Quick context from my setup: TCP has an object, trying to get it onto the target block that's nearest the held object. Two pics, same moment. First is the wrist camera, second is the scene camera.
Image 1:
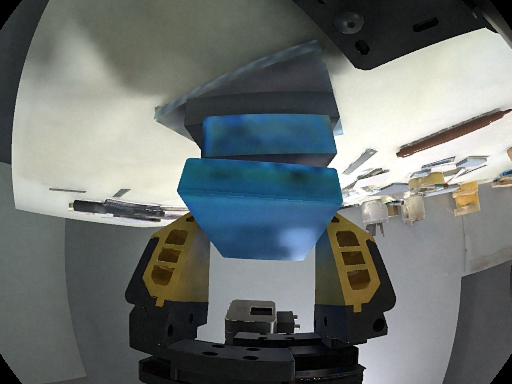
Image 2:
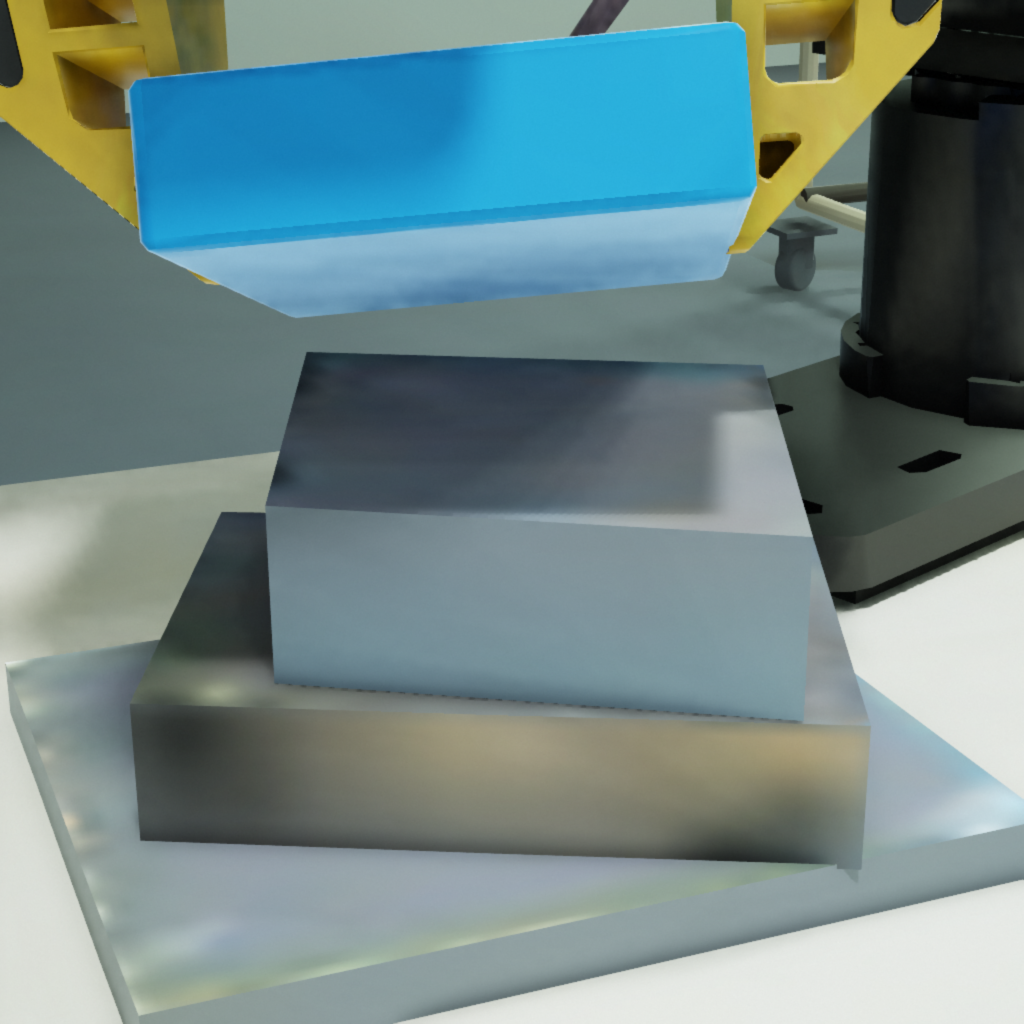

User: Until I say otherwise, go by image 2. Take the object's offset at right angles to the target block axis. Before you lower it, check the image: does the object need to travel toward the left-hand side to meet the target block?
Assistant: No
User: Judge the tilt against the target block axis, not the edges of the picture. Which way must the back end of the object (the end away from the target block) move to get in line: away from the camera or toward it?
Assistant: Toward it
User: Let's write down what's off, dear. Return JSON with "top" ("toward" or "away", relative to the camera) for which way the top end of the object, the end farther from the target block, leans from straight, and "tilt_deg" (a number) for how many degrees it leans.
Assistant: {"top": "away", "tilt_deg": 19.7}
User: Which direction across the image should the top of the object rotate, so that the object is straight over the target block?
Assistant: Right
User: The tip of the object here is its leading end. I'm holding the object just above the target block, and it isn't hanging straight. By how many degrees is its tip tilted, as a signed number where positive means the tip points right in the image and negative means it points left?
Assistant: 4.1°
